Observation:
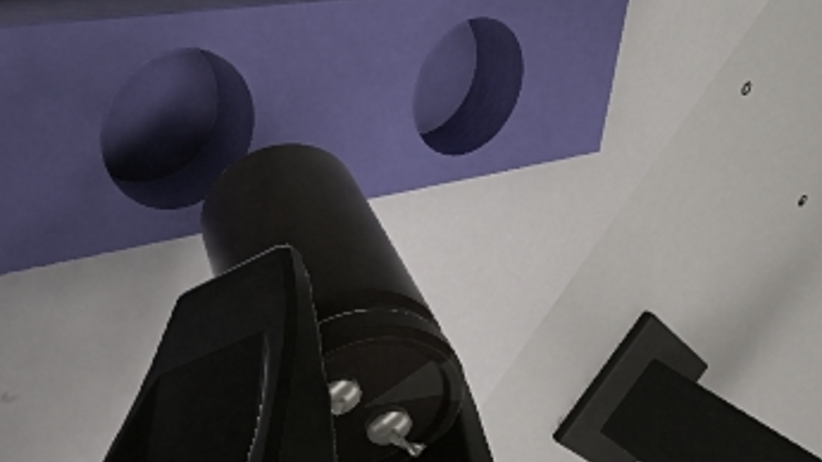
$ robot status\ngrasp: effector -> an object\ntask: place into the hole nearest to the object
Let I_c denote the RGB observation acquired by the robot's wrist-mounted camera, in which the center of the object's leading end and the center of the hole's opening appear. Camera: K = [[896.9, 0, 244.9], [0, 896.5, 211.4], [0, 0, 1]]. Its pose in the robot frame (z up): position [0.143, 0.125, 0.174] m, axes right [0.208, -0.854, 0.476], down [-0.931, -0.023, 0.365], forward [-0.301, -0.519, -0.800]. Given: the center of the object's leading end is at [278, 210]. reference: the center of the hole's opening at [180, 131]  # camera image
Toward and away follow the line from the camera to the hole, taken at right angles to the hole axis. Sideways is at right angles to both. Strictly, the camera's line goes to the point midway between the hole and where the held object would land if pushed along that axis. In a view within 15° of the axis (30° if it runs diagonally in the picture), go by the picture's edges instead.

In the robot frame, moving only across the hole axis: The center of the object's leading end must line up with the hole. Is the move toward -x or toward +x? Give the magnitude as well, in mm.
+x, 5.8 mm
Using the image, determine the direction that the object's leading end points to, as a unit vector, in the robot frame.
[0.22, -0.24, -0.95]
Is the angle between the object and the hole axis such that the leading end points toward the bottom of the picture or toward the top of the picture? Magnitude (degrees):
up, 18°
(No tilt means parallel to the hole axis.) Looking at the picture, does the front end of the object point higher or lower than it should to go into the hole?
higher
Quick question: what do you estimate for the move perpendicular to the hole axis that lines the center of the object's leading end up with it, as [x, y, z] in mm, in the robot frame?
[5.8, 7.9, 0.0]
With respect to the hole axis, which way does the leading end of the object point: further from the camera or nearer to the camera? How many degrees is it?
further, 7°
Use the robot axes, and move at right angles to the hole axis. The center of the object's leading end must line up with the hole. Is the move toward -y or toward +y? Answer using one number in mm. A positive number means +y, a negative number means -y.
7.9
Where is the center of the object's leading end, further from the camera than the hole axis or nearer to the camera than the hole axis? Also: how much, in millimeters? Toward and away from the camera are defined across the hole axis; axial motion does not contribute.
further, 9.7 mm
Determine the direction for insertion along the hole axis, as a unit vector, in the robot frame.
[0.00, 0.00, -1.00]
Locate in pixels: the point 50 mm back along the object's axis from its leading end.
[366, 418]
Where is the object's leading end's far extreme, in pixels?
[330, 250]
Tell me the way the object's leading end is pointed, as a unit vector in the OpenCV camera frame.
[-0.20, -0.54, 0.82]
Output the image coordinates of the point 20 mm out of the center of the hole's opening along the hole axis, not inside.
[228, 164]
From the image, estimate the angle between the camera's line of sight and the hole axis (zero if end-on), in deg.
31°
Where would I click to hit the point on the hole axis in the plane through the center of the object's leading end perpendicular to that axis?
[247, 177]
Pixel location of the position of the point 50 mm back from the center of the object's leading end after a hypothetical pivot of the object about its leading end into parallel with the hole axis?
[472, 350]
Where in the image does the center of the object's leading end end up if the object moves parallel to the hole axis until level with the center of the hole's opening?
[210, 161]
